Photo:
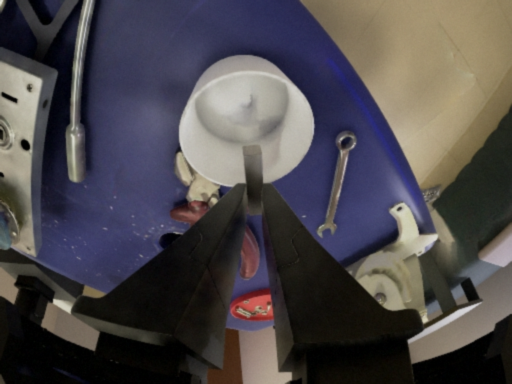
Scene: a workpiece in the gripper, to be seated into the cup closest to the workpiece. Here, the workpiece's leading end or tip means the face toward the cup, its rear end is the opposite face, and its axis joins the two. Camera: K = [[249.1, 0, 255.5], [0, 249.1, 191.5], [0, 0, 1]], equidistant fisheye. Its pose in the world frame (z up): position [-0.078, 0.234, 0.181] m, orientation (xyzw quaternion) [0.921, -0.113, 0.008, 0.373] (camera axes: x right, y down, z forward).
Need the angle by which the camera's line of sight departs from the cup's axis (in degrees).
31

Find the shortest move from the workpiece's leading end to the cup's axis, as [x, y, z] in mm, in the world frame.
[0.7, 5.4, 0.0]

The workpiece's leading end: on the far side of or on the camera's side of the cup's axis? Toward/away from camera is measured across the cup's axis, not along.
Far side

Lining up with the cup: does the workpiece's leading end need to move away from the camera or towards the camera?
Towards

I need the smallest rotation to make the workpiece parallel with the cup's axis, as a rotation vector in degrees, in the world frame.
[1, -1, 0]

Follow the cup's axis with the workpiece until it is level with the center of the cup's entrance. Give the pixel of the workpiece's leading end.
(248, 146)

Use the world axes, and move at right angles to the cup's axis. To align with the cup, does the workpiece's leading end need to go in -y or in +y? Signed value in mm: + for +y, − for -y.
+5.4

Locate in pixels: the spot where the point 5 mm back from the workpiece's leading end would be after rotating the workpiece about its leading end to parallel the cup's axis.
(254, 185)

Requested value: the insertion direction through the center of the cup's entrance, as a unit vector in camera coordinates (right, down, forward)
[-0.10, -0.69, 0.72]

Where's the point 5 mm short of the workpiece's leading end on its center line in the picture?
(254, 185)

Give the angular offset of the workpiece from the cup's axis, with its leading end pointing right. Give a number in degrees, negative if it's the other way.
-1

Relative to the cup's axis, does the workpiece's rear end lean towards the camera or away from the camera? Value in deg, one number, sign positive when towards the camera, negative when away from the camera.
+1

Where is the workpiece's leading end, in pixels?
(253, 177)

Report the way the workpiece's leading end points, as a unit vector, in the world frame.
[-0.01, -0.01, -1.00]

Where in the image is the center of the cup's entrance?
(247, 137)

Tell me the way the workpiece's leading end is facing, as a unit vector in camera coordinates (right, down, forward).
[-0.11, -0.67, 0.73]
